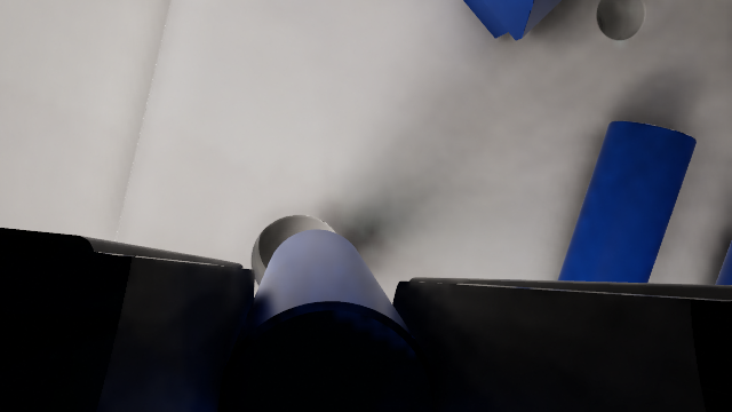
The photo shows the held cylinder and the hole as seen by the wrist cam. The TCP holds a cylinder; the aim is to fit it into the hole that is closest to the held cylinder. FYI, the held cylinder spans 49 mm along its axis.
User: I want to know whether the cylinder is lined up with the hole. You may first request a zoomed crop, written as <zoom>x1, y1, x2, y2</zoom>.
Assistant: <zoom>160, 102, 470, 412</zoom>
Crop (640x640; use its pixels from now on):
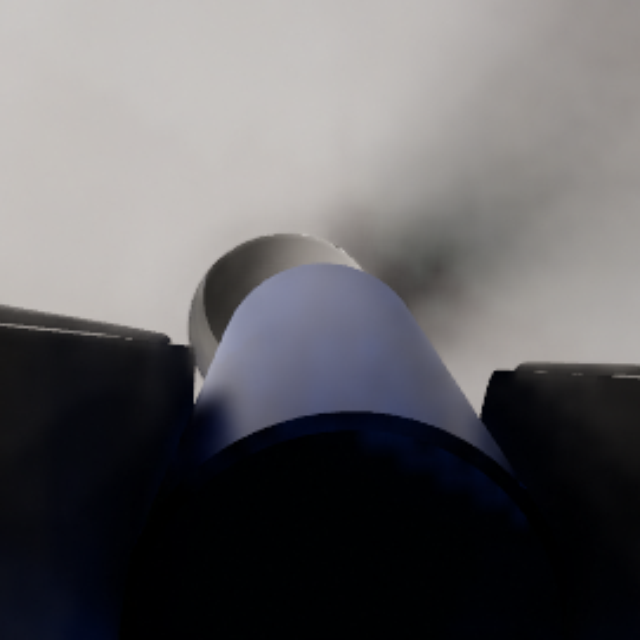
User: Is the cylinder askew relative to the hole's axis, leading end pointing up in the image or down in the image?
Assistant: down
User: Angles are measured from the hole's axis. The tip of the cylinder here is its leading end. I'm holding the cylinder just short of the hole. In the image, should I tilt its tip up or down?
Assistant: Up
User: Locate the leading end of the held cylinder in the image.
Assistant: (322, 363)
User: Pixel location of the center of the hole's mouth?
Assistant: (286, 328)
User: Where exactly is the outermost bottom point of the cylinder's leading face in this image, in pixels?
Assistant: (324, 462)
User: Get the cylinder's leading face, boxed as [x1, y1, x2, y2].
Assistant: [220, 262, 423, 462]
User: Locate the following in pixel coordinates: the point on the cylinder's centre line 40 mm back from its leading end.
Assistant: (339, 549)
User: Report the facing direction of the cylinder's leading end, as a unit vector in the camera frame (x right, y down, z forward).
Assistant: [-0.11, -0.06, 0.99]
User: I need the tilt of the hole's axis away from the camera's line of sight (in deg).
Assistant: 14°
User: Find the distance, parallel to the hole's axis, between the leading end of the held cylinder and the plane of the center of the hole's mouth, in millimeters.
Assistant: Can't tell exactly from nearly end-on: probably 6 to 17 mm. A look from the side would help.
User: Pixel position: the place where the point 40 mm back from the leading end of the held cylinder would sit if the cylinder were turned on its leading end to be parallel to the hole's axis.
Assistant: (335, 623)
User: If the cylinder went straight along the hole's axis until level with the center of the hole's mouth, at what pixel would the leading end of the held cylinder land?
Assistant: (321, 328)
